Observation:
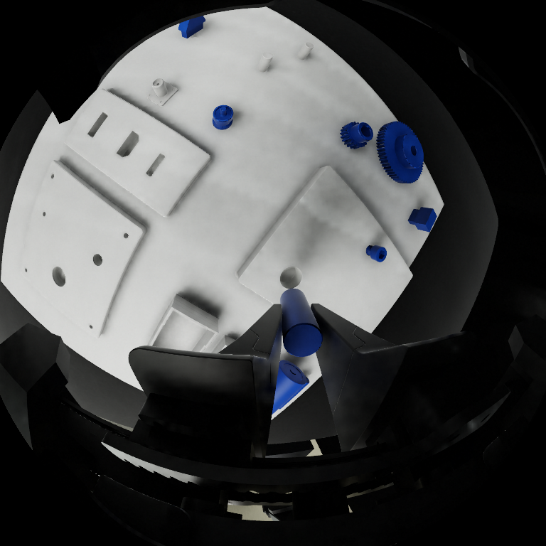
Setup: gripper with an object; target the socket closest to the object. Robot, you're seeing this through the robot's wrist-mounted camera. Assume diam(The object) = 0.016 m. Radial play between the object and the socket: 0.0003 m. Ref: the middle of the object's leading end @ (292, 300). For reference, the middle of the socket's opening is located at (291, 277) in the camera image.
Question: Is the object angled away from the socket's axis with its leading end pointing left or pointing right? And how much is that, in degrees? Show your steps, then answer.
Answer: Leading end at (292, 300)
30 mm back along its center line: (298, 321)
If it were straight, that would be at (313, 326)
The difference has a component of 14.8 px left
At about 1.91 px/mm, that's 14.8 / 1.91 = 7.7 mm
Its tail end leans asin(7.7 / 30) = 15° that way, so its leading end points right
Answer: Right, 15°
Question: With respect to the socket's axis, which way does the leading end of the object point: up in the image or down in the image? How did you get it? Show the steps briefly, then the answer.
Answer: Leading end at (292, 300)
30 mm back along its center line: (298, 321)
If it were straight, that would be at (313, 326)
The difference has a component of 6.6 px up in the image
At about 1.71 px/mm, that's 6.6 / 1.71 = 3.9 mm
Its tail end leans asin(3.9 / 30) = 7° that way, so its leading end points down in the image
Answer: Down
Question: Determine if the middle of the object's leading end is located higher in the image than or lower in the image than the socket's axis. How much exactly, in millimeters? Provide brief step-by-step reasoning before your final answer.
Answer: Leading end at (292, 300), socket at (291, 277)
Gap along the axis ≈ 25.0 mm
Pushed straight in, it lands at (281, 285)
Its miss has a component of 6.6 px down in the image
Scale that way ≈ 1.29 px/mm
Offset = 6.6 / 1.29 = 5.1 mm
Answer: Lower, 5.1 mm
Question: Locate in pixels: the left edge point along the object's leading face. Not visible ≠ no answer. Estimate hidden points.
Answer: (279, 301)
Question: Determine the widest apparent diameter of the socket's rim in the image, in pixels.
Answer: 23 px
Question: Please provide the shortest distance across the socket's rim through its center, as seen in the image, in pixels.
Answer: 20 px
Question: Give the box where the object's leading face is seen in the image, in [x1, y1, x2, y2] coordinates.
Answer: [279, 288, 305, 312]
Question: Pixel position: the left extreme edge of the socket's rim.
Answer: (280, 278)
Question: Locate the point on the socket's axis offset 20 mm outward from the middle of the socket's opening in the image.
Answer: (301, 288)
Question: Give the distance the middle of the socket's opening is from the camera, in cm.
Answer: 14.9 cm
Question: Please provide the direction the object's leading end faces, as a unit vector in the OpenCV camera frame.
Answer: [0.01, -0.20, 0.98]
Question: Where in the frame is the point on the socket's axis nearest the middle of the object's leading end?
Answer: (304, 291)
